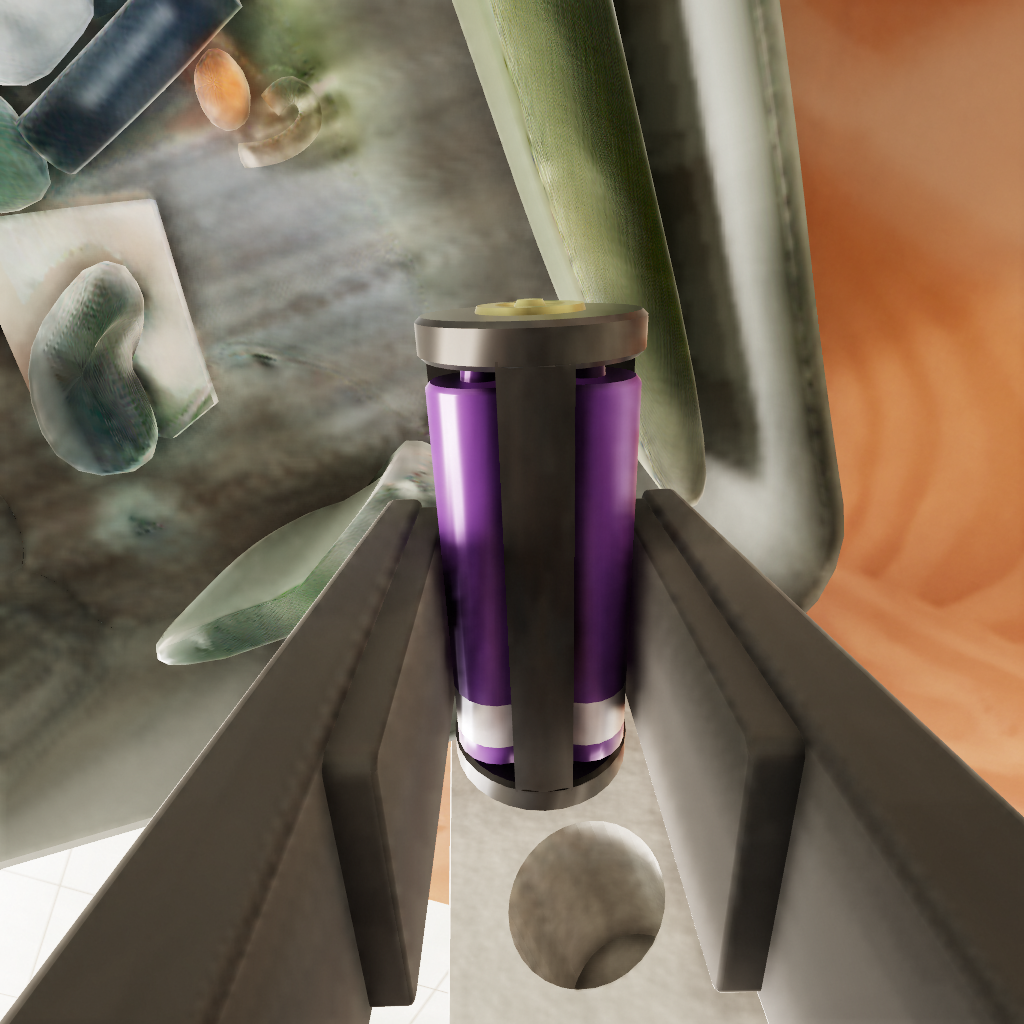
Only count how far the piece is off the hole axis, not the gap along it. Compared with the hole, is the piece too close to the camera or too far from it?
Too close

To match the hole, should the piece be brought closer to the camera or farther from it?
Farther

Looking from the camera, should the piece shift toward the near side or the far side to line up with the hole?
Far side

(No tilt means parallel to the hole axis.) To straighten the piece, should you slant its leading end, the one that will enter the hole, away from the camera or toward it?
toward

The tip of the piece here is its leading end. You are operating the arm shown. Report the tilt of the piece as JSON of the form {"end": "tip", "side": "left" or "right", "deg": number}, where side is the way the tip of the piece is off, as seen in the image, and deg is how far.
{"end": "tip", "side": "left", "deg": 17}

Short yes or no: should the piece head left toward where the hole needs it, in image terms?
Yes
